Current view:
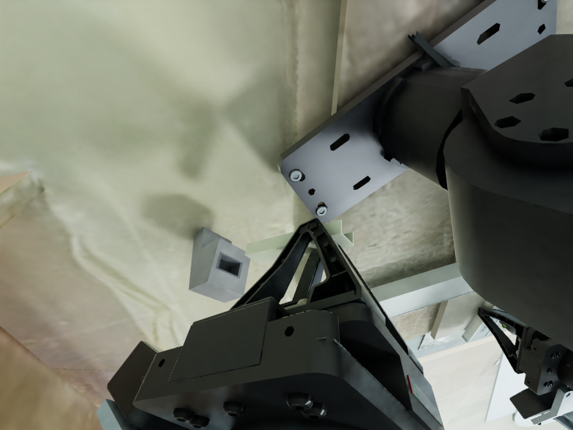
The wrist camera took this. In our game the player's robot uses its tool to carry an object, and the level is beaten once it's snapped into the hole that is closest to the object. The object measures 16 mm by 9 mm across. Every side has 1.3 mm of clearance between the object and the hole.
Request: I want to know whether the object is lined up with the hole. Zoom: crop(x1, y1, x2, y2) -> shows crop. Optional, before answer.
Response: crop(200, 210, 300, 310)
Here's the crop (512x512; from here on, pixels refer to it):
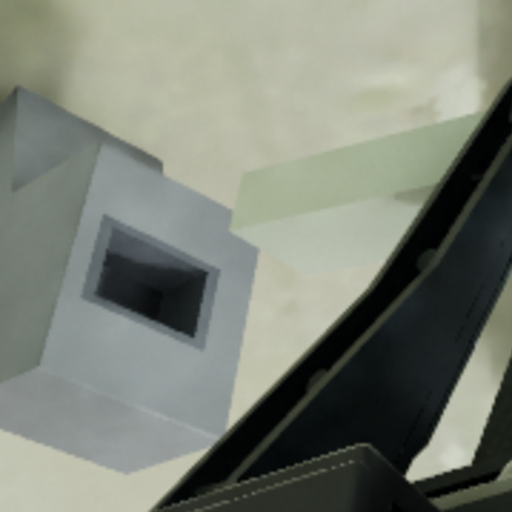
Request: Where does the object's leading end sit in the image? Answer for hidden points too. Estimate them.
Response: (274, 225)
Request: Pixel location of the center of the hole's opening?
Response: (153, 283)
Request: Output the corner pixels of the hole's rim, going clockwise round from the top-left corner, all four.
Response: (113, 226), (208, 272), (194, 338), (95, 294)
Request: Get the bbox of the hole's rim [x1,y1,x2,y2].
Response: [95, 226, 208, 338]
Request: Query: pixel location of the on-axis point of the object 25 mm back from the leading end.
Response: (409, 195)
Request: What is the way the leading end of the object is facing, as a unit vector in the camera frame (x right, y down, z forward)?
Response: [-0.79, 0.25, 0.56]
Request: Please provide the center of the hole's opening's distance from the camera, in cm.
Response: 21.5 cm
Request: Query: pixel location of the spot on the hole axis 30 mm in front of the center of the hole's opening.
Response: (275, 226)
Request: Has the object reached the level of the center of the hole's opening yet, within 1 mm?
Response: no
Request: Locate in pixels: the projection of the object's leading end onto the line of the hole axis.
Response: (273, 227)
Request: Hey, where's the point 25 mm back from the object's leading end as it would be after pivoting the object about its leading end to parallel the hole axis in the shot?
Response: (394, 169)
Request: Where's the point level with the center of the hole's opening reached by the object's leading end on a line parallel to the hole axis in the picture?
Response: (155, 281)
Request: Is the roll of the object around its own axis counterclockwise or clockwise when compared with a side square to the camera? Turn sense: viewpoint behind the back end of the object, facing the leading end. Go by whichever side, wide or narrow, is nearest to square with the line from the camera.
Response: clockwise
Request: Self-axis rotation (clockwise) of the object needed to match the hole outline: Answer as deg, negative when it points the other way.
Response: 1
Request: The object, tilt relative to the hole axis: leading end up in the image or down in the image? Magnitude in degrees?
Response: up, 9°
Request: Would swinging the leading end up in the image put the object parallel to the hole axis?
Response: no
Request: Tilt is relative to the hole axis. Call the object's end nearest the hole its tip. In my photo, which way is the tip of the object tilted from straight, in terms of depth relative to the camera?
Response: Toward the camera
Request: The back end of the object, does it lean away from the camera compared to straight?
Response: Yes
